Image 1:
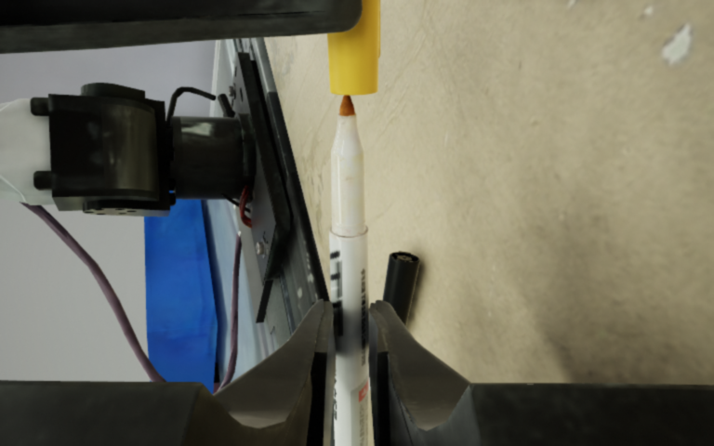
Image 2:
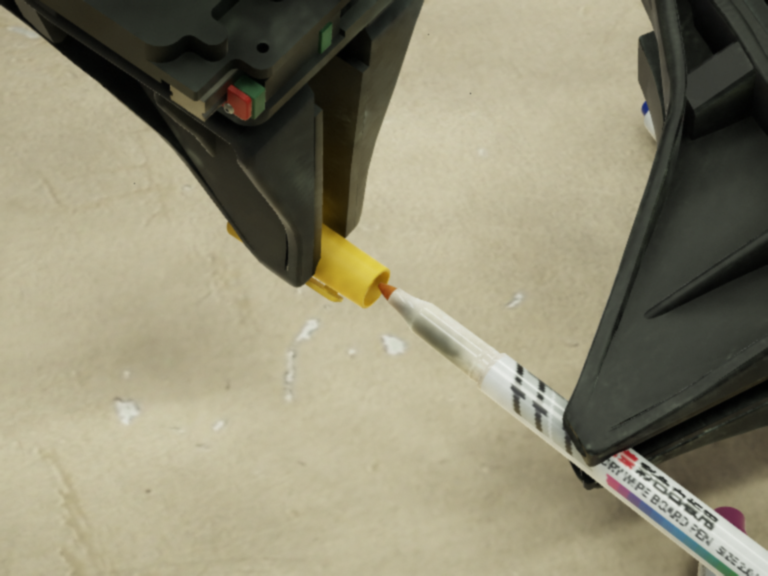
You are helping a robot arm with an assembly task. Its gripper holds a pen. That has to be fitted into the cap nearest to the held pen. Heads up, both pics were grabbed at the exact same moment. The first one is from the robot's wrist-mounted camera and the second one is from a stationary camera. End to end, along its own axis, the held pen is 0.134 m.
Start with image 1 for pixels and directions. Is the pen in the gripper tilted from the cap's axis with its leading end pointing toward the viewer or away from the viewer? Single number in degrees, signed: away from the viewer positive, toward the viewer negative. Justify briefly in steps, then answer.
Leading end at (346, 94)
50 mm back along its center line: (349, 284)
If it were straight, that would be at (352, 290)
The difference has a component of 6.5 px away from the viewer
At about 1.83 px/mm, that's 6.5 / 1.83 = 3.6 mm
Its tail end leans asin(3.6 / 50) = 4° that way, so its leading end points toward the viewer
Final answer: -4

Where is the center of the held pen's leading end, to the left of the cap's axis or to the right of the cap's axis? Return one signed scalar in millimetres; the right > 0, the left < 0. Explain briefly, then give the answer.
Leading end at (346, 94), cap at (354, 91)
Gap along the axis ≈ 0.4 mm
Pushed straight in, it lands at (346, 92)
Its miss has a component of 7.3 px to the left
Scale that way ≈ 4.45 px/mm
Offset = 7.3 / 4.45 = 1.6 mm
Final answer: -1.6

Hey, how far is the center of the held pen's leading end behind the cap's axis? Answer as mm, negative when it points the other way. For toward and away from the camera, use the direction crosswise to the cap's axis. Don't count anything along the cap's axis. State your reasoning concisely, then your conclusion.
Image 1: leading end at (346, 94), cap at (354, 91)
Image 2: leading end at (379, 284), cap at (376, 288)
Let g be the gap along the axis, d the offset away from image 1's camera, and s the offset to the right in image 1
s ≈ -1.6 mm
In image 1 it looks 0.5 mm out along the axis: 0.99 g - 0.14 d = 0.5
In image 2 it looks -1.2 mm across the axis (down is positive): 0.93 d + 0.36 s = -1.2
Solving: g = 0.4 mm, d = -0.7 mm
Final answer: -0.7

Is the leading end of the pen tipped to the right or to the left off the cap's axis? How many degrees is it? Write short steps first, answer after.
Leading end at (346, 94)
50 mm back along its center line: (349, 284)
If it were straight, that would be at (352, 290)
The difference has a component of 2.6 px to the left
At about 3.83 px/mm, that's 2.6 / 3.83 = 0.7 mm
Its tail end leans asin(0.7 / 50) = 1° that way, so its leading end points to the right
Final answer: 1° right

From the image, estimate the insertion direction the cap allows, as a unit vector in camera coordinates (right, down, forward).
[-0.02, -0.93, -0.37]

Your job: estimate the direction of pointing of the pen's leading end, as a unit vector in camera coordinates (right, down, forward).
[-0.01, -0.90, -0.43]

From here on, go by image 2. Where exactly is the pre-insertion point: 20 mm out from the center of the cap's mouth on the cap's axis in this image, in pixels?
(446, 335)

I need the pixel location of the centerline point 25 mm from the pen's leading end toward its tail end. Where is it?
(461, 348)

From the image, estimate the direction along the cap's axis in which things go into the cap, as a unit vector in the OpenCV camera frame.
[-0.79, -0.53, 0.31]

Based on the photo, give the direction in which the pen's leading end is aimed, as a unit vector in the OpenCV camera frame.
[-0.74, -0.57, 0.35]

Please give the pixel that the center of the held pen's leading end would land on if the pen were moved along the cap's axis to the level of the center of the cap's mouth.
(377, 283)
